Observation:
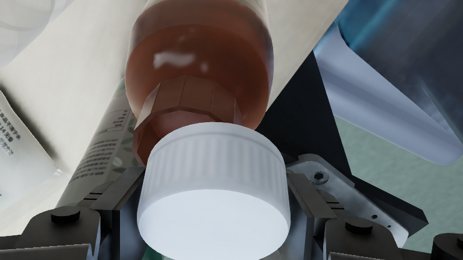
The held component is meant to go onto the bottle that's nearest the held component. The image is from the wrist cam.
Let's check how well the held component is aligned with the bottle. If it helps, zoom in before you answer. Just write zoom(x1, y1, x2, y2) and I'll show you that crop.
zoom(70, 0, 330, 260)
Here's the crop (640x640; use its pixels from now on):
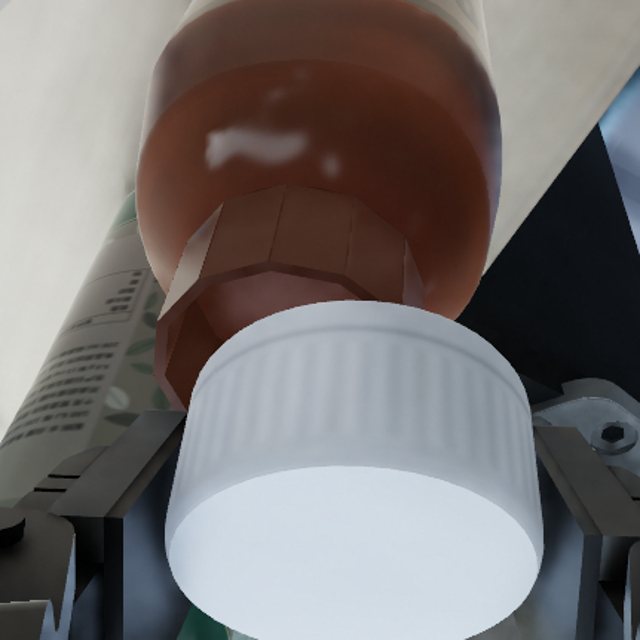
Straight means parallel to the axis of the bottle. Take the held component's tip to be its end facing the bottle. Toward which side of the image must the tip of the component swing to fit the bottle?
Right
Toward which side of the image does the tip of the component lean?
Left
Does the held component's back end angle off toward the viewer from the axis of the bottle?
No
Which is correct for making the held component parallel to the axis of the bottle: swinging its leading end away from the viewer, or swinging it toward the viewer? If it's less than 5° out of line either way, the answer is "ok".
Away
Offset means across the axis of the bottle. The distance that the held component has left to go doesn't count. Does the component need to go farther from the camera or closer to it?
Farther from the camera, by 1 mm.
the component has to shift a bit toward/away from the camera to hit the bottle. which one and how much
away, 1 mm
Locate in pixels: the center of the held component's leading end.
[361, 412]
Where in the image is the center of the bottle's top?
[286, 372]
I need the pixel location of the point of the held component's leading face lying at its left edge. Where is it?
[194, 396]
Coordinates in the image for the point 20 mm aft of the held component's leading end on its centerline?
[354, 566]
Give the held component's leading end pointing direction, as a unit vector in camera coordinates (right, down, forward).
[0.01, -0.71, 0.70]
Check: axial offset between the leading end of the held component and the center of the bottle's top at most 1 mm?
No
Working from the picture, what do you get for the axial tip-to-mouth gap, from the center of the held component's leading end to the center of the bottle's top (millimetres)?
7 mm
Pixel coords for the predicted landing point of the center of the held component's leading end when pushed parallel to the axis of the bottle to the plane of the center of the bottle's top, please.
[364, 374]
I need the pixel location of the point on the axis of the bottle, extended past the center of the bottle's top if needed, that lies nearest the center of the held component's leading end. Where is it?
[279, 411]
